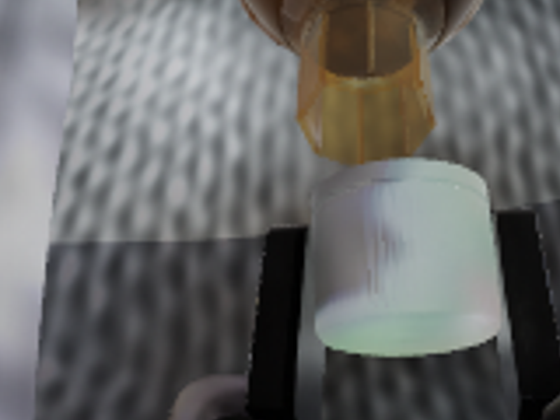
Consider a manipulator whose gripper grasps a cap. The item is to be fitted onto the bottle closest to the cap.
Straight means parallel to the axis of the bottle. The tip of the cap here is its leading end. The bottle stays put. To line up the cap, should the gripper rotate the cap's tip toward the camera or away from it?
Rotate the tip 17.6° away from the camera.

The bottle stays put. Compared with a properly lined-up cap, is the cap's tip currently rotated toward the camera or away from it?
The tip is rotated 17.6° toward the camera.

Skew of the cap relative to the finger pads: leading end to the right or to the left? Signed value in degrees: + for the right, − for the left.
0.2
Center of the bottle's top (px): [365, 122]
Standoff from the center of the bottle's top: 16.9 mm
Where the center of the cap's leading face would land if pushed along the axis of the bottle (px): [395, 127]
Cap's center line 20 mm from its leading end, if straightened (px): [403, 294]
